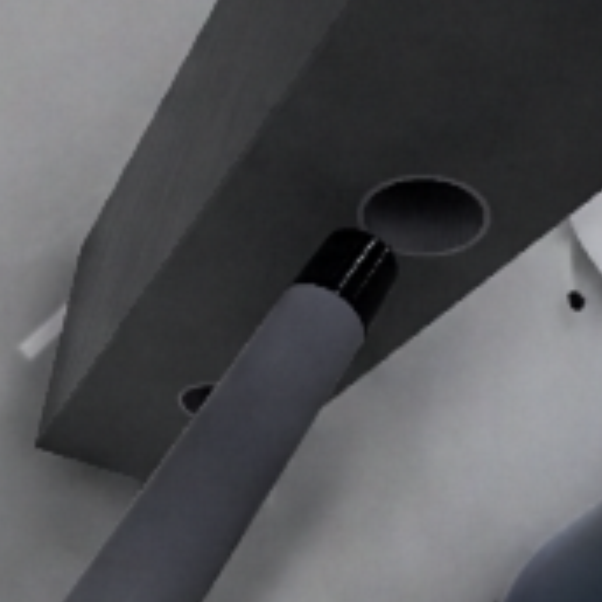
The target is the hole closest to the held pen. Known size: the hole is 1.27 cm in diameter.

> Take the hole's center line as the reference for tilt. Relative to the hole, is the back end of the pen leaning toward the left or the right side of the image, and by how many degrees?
Toward the left side, 21 degrees
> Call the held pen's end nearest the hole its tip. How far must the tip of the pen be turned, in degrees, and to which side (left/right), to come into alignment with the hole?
21 degrees, left
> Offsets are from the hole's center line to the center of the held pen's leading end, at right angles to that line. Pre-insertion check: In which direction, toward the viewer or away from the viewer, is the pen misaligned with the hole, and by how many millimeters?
Away from the viewer, 1.5 mm
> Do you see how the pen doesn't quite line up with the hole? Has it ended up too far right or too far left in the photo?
It's ended up too far left.
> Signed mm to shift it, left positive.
-5.7 mm
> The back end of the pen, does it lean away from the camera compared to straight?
No
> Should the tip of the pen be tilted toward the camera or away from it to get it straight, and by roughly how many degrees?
Toward the camera, 7°
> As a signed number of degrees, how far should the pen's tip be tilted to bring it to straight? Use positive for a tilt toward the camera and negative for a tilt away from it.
+7°
